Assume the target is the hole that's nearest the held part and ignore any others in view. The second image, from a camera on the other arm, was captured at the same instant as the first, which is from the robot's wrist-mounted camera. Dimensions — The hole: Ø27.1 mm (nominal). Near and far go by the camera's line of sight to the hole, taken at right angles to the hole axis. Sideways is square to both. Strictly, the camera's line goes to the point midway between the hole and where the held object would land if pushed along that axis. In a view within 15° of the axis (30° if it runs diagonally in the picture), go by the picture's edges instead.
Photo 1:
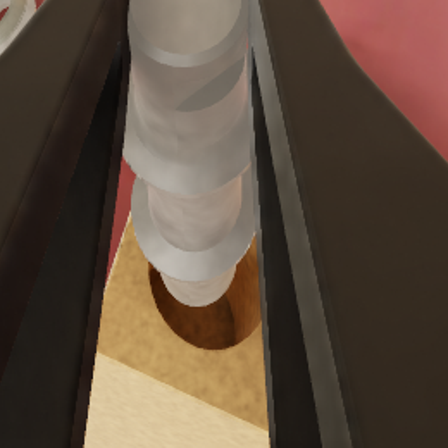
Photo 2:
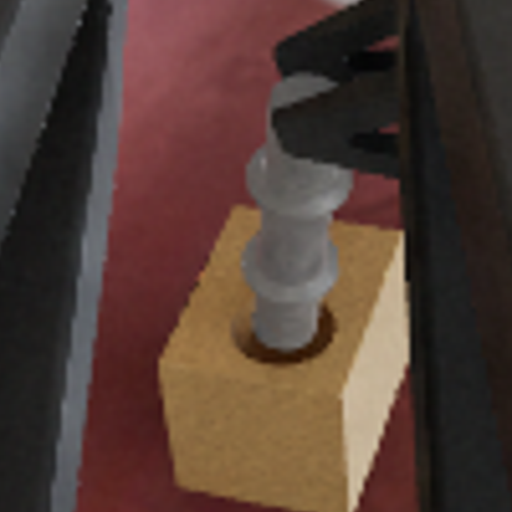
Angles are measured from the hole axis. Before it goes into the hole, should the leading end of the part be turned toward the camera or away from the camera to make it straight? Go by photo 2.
toward
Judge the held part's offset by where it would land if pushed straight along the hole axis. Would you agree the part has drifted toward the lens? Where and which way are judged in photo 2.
Yes
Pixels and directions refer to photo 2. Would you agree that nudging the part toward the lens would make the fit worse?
Yes
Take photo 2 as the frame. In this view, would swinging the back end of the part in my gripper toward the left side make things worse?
No
